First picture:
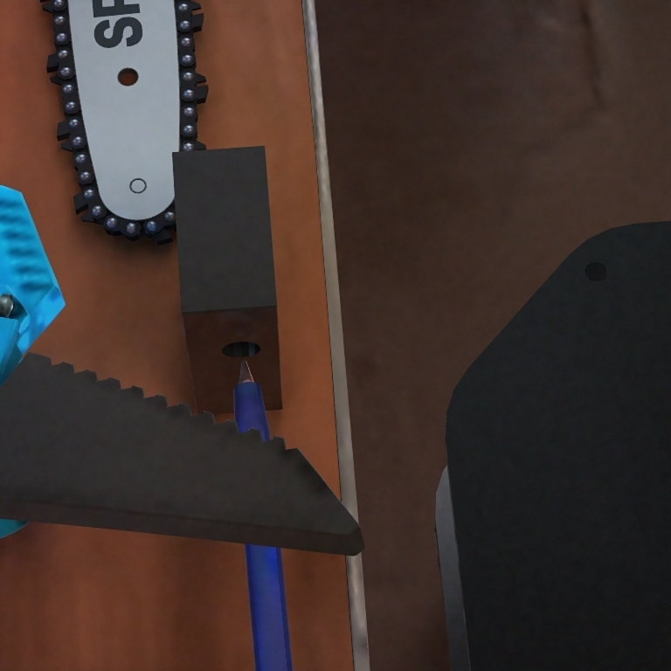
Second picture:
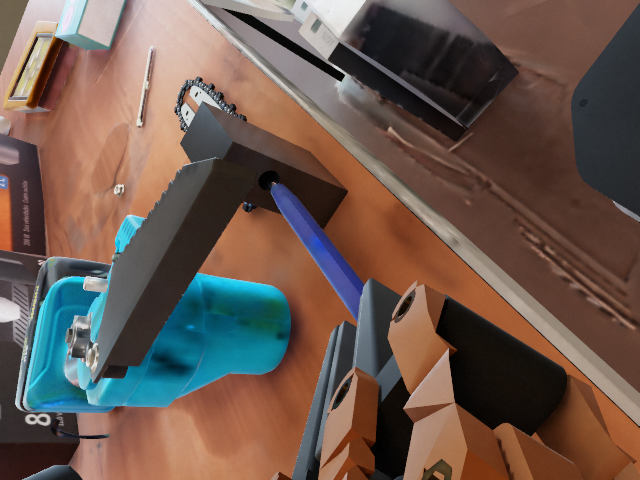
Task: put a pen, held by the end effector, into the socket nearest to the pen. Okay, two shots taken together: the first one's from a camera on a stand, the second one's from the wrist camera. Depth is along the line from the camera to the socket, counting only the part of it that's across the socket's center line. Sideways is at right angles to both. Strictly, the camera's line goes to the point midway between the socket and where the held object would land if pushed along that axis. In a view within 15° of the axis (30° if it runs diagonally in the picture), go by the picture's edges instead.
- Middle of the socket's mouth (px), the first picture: (241, 349)
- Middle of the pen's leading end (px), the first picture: (243, 361)
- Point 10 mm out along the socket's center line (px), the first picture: (243, 384)
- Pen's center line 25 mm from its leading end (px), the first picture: (254, 445)
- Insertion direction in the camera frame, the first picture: [-0.08, -0.91, 0.40]
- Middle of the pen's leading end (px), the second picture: (272, 183)
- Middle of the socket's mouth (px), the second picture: (269, 180)
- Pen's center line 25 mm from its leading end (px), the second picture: (292, 207)
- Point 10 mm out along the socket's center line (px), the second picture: (277, 191)
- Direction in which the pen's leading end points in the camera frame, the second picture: [-0.40, -0.50, 0.77]
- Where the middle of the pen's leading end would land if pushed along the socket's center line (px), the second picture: (269, 179)
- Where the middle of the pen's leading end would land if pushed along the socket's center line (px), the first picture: (243, 349)
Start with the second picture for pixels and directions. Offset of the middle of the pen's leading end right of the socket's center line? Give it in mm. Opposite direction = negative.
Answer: 0
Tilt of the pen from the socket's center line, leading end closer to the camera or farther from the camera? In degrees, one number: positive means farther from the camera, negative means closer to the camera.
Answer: 6
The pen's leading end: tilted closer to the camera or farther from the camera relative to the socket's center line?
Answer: Farther
